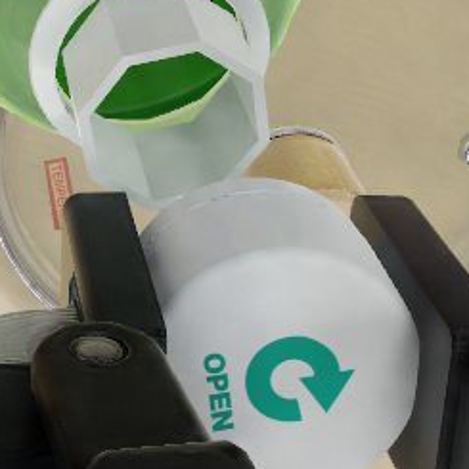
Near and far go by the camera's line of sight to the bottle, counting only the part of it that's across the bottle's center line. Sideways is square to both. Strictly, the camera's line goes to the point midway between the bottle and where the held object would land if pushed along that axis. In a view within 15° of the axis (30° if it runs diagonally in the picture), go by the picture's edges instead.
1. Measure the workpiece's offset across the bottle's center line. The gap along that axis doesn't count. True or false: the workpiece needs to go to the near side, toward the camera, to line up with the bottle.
True
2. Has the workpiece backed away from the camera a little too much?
Yes
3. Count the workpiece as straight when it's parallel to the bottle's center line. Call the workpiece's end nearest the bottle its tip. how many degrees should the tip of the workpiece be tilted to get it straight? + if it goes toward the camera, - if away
+13°
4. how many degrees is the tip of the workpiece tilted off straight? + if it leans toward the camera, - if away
-13°
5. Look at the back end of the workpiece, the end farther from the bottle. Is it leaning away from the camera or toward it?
Toward it
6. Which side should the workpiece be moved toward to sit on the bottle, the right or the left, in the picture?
left
